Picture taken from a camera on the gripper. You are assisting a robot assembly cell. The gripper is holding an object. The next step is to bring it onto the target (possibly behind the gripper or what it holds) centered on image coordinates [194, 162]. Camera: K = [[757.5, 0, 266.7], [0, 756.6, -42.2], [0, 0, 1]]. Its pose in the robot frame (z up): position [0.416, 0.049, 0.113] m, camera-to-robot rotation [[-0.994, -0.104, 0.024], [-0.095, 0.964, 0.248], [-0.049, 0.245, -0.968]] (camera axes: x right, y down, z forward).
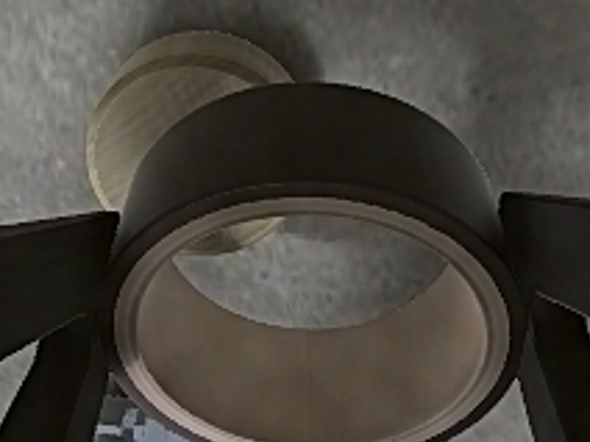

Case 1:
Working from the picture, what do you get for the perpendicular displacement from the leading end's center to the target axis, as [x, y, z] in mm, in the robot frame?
[16.8, -3.1, 0.0]
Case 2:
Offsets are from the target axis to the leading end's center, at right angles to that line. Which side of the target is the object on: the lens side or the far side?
the far side
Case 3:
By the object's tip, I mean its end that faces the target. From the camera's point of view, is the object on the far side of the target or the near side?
The far side
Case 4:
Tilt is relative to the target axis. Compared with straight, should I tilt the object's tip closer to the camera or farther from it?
Farther from the camera.
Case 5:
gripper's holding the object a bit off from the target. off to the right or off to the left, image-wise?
to the right
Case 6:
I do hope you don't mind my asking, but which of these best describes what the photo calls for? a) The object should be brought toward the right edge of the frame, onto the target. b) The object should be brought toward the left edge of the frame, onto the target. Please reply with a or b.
b
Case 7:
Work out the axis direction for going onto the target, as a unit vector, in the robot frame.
[0.00, 0.00, -1.00]
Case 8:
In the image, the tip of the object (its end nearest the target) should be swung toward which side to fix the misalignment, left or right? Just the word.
right
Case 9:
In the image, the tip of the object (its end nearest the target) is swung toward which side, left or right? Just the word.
left
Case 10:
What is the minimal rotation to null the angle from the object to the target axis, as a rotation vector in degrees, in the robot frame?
[13, 1, 0]
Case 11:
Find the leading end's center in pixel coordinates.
[308, 229]
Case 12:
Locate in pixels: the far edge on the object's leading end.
[285, 348]
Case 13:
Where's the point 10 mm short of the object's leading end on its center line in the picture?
[308, 292]
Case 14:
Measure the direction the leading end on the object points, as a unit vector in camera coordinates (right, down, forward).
[0.05, -0.45, 0.89]
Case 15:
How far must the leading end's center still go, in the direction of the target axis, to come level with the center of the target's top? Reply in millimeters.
8.4 mm
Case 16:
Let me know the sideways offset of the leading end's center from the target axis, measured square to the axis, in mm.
17.0
